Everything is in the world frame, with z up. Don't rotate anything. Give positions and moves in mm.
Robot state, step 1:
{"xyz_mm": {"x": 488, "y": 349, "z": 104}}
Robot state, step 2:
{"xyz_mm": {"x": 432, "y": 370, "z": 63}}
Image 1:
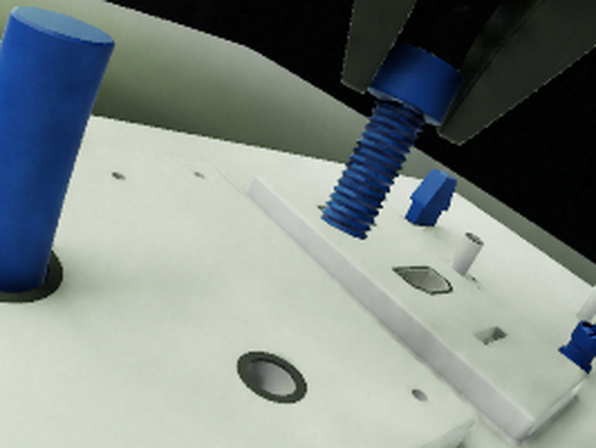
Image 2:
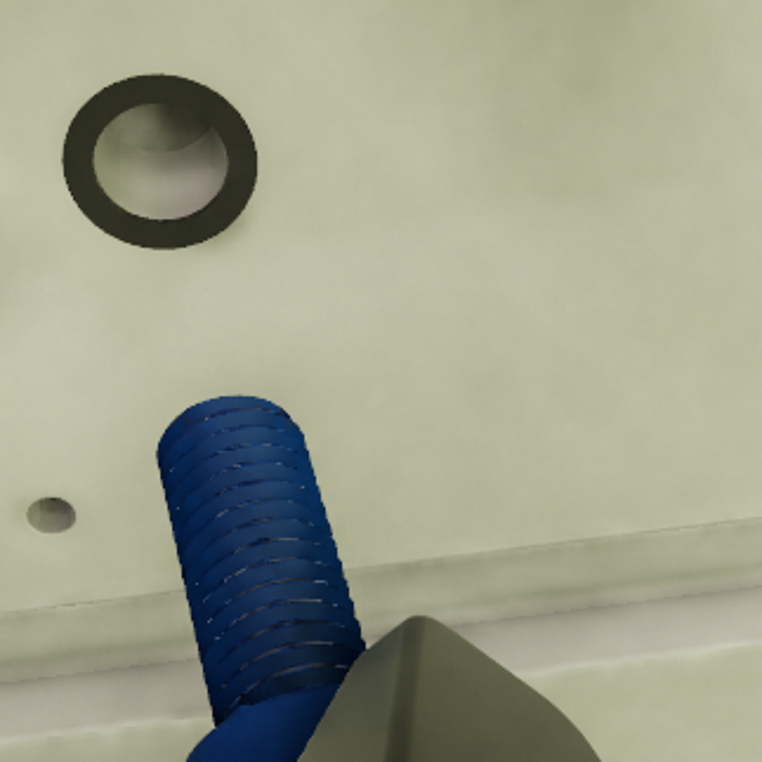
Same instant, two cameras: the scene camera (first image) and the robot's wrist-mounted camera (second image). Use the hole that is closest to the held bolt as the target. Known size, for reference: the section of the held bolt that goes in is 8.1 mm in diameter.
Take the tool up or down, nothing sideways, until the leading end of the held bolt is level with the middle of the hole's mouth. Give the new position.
{"x": 432, "y": 370, "z": 35}

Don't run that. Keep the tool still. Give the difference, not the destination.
{"x": 0, "y": 0, "z": 0}
